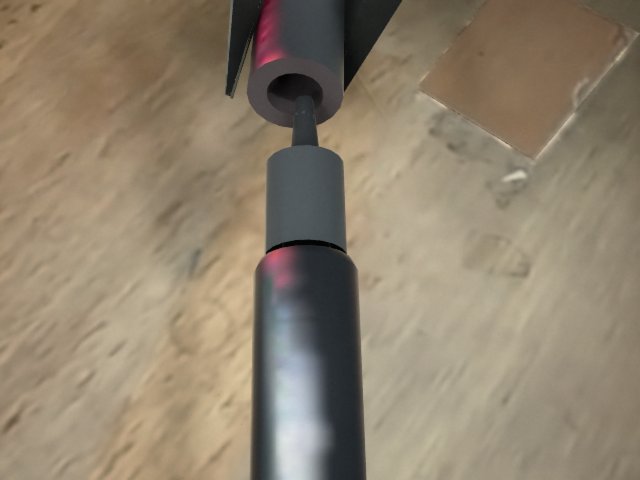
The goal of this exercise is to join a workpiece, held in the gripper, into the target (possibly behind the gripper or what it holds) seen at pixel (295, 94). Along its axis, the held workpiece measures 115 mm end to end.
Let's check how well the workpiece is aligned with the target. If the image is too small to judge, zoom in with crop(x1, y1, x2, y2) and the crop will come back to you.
crop(160, 10, 440, 290)
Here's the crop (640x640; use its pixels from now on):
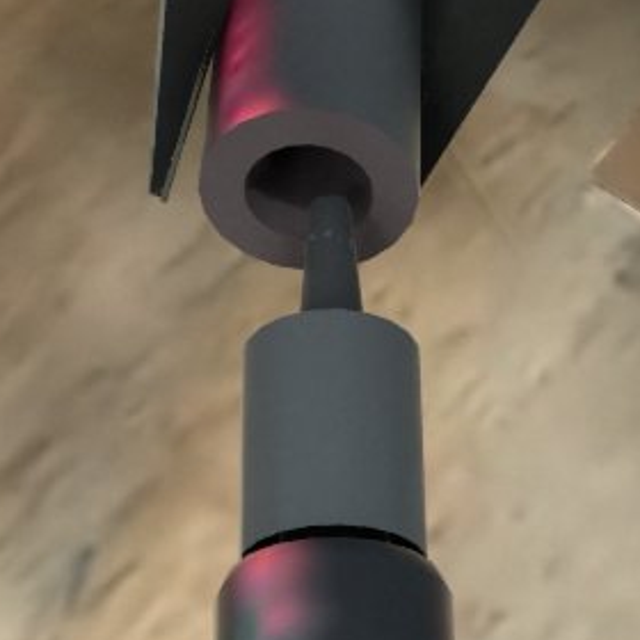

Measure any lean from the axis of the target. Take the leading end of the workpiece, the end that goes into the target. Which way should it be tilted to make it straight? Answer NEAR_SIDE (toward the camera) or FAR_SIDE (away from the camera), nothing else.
FAR_SIDE

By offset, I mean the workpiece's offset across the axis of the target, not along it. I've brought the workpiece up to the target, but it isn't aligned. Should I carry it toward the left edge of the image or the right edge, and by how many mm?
The left edge, 1.5 mm

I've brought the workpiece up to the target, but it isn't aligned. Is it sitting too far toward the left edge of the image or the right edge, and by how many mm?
The right edge, 1.5 mm

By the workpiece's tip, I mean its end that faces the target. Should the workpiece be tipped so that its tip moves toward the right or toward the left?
Its tip should move toward the right.

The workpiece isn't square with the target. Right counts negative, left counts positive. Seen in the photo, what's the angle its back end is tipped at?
-3°

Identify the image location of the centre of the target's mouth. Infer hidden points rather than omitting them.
[308, 193]

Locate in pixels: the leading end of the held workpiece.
[329, 204]

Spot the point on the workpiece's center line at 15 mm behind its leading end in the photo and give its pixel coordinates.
[331, 392]

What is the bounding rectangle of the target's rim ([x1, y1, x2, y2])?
[243, 144, 373, 239]

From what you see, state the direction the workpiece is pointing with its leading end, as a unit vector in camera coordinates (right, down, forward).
[-0.02, -0.90, 0.44]

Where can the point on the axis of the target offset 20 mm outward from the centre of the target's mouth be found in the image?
[293, 419]

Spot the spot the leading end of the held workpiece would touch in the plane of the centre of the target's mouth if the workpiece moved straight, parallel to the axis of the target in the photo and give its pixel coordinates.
[330, 191]

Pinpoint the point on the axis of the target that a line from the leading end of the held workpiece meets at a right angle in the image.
[307, 207]
